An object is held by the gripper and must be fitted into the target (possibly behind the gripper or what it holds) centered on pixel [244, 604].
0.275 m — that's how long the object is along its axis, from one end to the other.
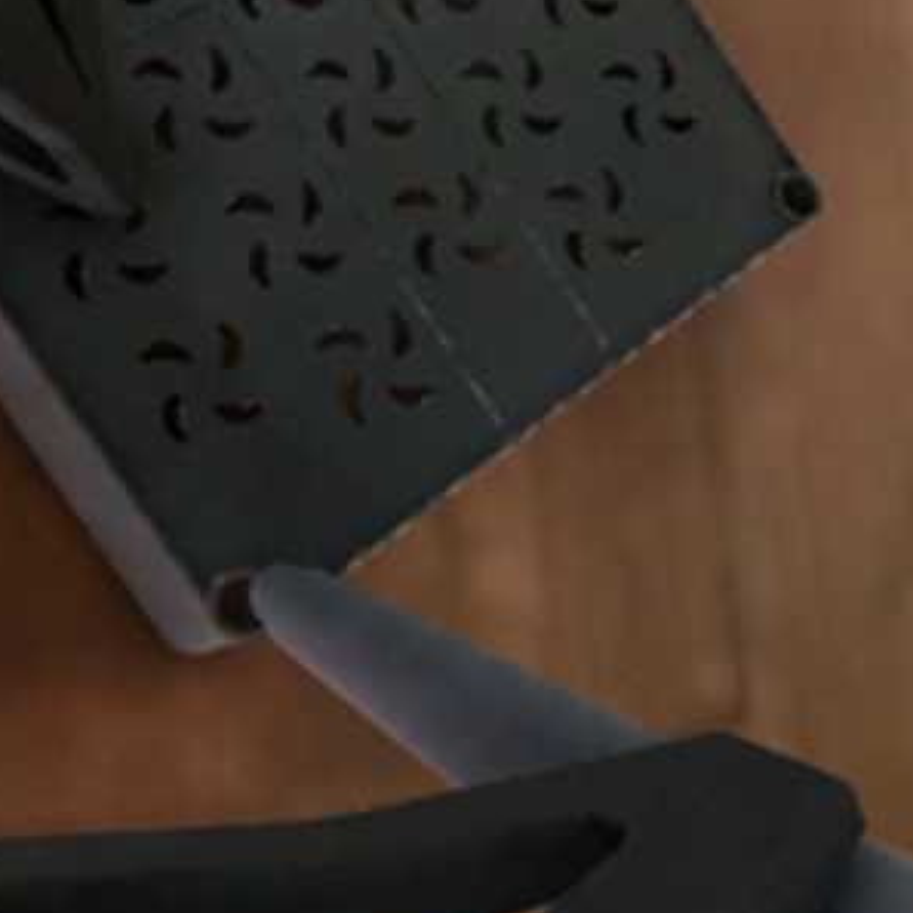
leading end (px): x=279, y=594
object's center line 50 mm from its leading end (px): x=361, y=646
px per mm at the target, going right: 4.3
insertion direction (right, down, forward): [-0.30, 0.18, 0.94]
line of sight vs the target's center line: 14°
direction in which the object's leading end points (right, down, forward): [-0.29, -0.05, 0.95]
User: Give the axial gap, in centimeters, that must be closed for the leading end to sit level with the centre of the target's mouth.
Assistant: Hard to tell when looking along the axis: about 2.60 to 5.20 cm. A side view would help.
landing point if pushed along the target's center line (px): x=244, y=604
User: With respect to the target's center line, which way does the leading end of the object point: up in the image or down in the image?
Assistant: up
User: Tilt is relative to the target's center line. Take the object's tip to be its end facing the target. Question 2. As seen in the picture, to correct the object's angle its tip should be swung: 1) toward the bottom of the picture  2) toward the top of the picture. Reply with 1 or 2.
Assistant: 1
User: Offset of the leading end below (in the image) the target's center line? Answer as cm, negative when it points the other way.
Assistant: -0.02
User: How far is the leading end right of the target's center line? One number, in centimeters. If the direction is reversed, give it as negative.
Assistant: 0.01
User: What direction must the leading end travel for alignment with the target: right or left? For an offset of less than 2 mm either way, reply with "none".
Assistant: none
